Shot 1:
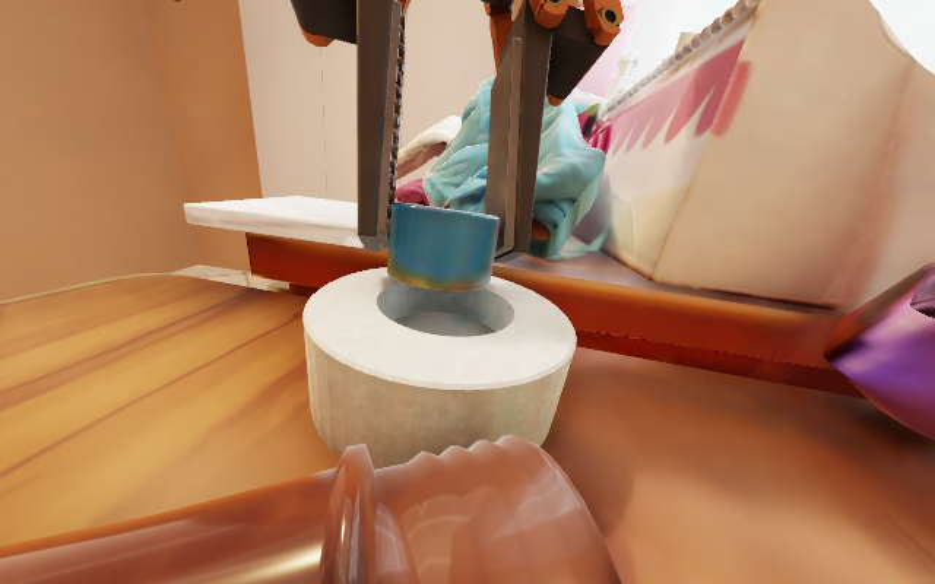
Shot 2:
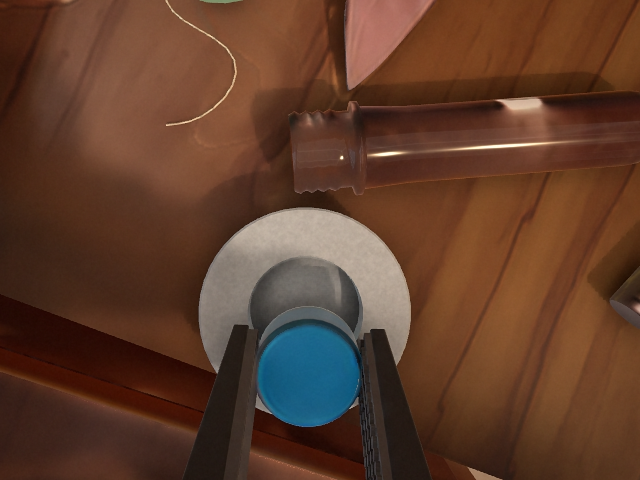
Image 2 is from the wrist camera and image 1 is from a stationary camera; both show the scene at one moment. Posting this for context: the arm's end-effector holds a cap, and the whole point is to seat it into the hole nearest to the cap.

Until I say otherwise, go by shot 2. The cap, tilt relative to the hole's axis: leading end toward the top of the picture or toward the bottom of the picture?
up

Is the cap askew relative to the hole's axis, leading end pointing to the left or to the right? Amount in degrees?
1° right

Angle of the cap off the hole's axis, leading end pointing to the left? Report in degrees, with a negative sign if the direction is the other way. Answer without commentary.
-1

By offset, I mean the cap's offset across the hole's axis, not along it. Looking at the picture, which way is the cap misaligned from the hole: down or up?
Down

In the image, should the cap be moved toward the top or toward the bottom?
Top
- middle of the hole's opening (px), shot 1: [447, 301]
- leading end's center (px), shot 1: [439, 276]
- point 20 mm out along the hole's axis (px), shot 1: [456, 229]
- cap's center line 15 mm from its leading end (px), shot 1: [444, 228]
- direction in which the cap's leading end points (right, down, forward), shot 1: [-0.13, 0.95, 0.28]
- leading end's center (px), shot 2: [308, 355]
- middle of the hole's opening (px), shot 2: [305, 313]
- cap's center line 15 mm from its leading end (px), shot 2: [308, 368]
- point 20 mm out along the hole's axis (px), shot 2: [306, 323]
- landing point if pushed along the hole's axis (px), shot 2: [307, 353]
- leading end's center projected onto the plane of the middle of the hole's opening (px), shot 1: [438, 285]

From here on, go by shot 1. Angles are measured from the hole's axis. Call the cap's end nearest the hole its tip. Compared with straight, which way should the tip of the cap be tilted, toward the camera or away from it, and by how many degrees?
Away from the camera, 4°

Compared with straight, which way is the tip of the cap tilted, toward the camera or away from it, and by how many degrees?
Toward the camera, 4°

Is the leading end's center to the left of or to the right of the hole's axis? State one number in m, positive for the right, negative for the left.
-0.0032
